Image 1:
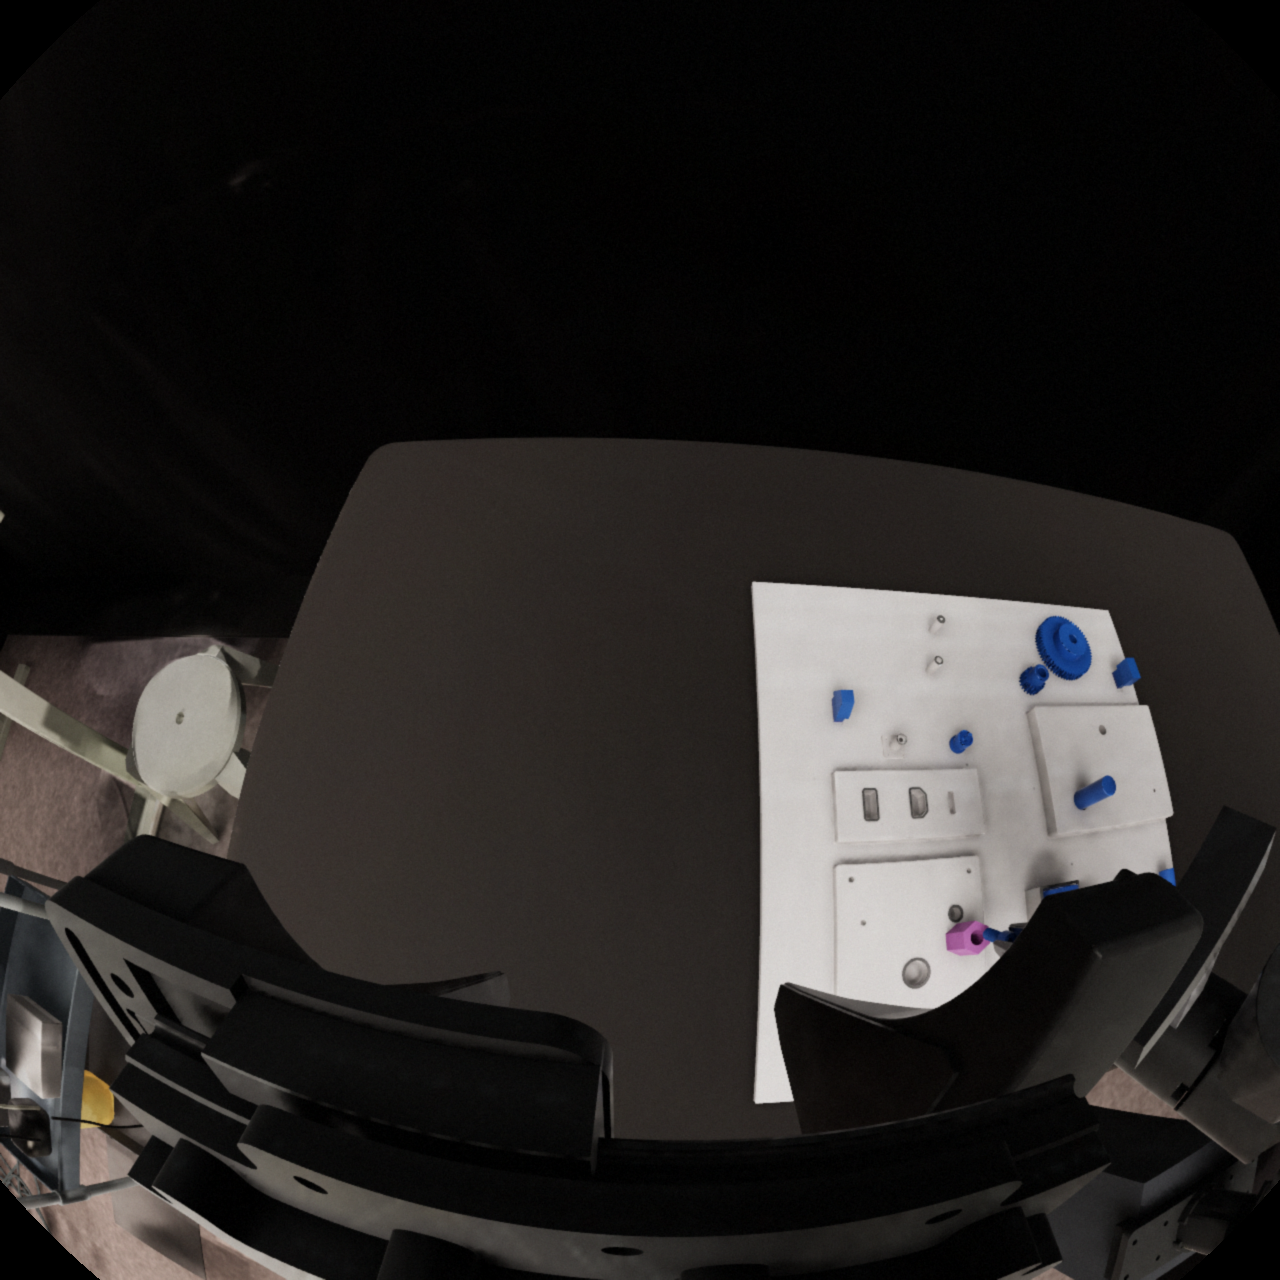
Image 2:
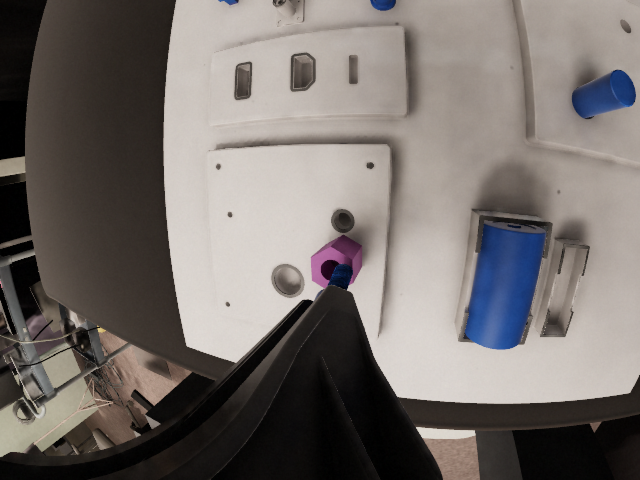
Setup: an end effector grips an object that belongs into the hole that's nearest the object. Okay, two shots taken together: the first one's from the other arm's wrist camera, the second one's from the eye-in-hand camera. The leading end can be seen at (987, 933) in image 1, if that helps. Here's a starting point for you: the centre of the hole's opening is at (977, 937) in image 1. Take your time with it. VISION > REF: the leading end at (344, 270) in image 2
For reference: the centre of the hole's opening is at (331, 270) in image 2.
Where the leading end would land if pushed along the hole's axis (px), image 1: (985, 933)
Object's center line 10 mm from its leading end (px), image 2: (338, 284)
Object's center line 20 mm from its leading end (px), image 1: (1004, 940)
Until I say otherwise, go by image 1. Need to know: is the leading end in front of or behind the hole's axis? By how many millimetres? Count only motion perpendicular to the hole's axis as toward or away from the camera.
Behind, 6.4 mm
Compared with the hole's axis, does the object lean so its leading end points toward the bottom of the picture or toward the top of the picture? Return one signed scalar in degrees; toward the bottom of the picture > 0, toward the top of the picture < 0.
-16
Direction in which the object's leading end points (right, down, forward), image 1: [0.02, 0.24, 0.97]
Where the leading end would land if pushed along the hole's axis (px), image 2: (345, 268)
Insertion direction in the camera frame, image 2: [0.30, -0.23, 0.93]
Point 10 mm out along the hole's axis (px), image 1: (985, 936)
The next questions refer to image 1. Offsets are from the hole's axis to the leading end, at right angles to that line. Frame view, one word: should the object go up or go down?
down
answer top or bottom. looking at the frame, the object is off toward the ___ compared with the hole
top
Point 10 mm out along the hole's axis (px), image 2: (325, 278)
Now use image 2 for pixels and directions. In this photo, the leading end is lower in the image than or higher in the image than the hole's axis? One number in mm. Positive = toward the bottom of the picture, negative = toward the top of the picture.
-1.5
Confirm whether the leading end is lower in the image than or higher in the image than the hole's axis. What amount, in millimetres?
Higher, 1.5 mm
